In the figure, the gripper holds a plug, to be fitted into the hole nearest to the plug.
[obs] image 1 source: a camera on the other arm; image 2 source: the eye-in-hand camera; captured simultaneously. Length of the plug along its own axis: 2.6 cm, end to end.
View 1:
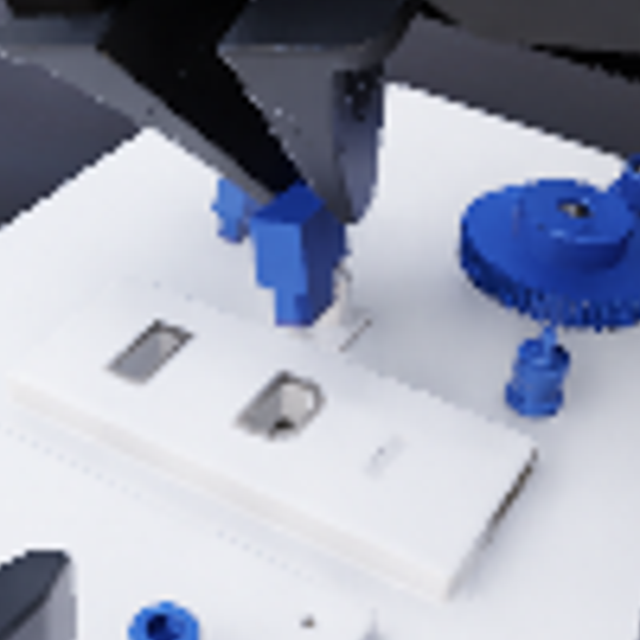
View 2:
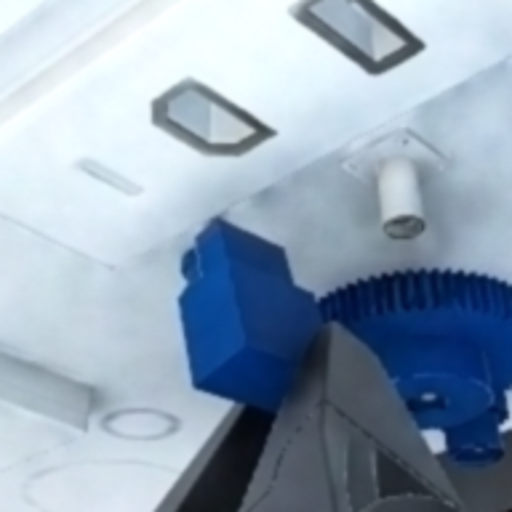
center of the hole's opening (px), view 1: [283, 407]
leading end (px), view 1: [309, 311]
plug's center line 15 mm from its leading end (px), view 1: [302, 250]
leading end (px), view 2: [236, 246]
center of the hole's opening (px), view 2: [207, 122]
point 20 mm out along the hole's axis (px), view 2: [203, 215]
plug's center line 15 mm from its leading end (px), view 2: [253, 319]
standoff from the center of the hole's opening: 22 mm
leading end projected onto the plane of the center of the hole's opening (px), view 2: [237, 142]
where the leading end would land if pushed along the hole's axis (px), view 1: [302, 388]

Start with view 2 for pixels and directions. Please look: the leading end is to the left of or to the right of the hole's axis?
right

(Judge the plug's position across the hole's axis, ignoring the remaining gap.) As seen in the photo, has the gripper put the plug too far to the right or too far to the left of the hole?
It has put it too far to the right.

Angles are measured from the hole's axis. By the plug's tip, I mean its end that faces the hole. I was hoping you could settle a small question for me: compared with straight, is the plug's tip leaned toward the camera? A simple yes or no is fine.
No

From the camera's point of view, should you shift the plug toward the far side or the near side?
The near side

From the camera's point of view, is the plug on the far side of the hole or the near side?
The far side

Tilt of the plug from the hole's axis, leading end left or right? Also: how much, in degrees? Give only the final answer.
11 degrees left

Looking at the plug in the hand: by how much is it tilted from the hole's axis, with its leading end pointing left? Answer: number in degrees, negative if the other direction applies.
11
